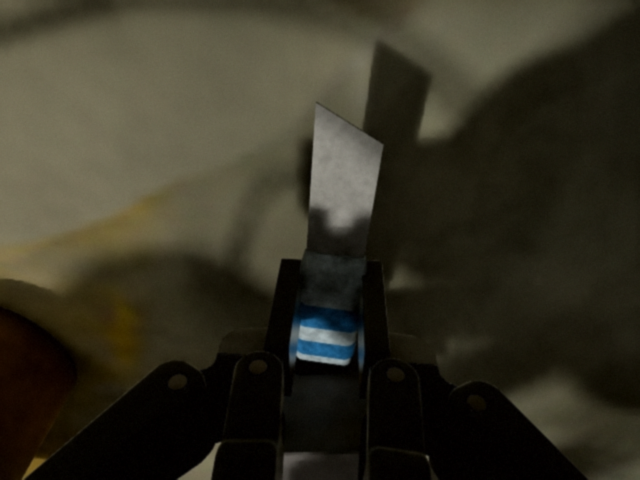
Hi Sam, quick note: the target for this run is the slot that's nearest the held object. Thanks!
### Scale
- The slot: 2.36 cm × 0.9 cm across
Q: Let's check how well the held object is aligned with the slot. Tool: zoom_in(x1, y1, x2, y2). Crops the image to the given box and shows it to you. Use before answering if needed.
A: zoom_in(170, 110, 460, 400)
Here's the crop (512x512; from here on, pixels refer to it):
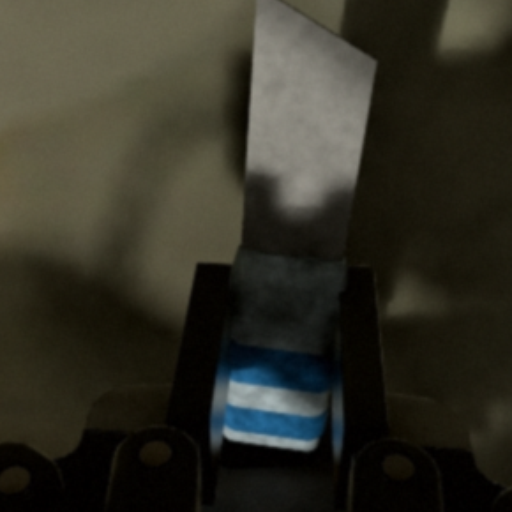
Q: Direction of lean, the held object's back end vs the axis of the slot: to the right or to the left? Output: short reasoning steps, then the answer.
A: Leading end at x=270, y=439
50 mm back along its center line: x=290, y=266
If it were straight, that would be at x=241, y=263
The difference has a component of 46.9 px to the right
At about 5.61 px/mm, that's 46.9 / 5.61 = 8.4 mm
Its back end leans asin(8.4 / 50) = 10° that way, so its leading end points to the left
Answer: right
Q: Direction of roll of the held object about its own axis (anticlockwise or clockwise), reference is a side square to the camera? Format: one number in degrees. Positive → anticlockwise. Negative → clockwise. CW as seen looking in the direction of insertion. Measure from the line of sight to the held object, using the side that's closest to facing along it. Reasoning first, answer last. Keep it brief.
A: Across its leading end, its midline runs from x=225, y=432 to x=315, y=445
Square to the camera, that would run from x=225, y=433 to x=315, y=444
So it's rolled about 1° clockwise
Answer: -1
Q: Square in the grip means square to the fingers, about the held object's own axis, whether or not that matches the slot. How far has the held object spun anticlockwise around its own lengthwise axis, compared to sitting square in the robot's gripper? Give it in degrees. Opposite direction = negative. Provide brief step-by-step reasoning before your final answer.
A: Across its leading end, its midline runs from x=225, y=432 to x=315, y=445
Square in the fingers, that would run from x=225, y=435 to x=315, y=442
So it's rolled about 4° clockwise
Answer: -4
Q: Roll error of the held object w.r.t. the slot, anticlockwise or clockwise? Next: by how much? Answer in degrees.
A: clockwise, 5°
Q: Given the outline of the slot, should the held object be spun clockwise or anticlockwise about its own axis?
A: anticlockwise
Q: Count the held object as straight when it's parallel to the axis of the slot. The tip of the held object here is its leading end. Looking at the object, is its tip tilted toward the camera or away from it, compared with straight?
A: away
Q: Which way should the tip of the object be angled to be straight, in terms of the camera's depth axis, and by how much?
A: Toward the camera, 3°
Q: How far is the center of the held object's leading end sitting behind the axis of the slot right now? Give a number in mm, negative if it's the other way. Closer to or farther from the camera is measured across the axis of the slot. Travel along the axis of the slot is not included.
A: -0.5
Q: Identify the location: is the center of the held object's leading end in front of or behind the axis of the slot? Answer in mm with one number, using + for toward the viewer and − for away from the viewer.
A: +0.5
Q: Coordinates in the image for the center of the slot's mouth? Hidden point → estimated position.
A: x=269, y=450
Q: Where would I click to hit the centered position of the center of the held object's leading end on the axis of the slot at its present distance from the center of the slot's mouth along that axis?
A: x=267, y=437
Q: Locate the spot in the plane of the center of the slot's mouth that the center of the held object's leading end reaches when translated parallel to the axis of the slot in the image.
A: x=272, y=451
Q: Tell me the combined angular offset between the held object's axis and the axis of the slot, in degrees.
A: 10°
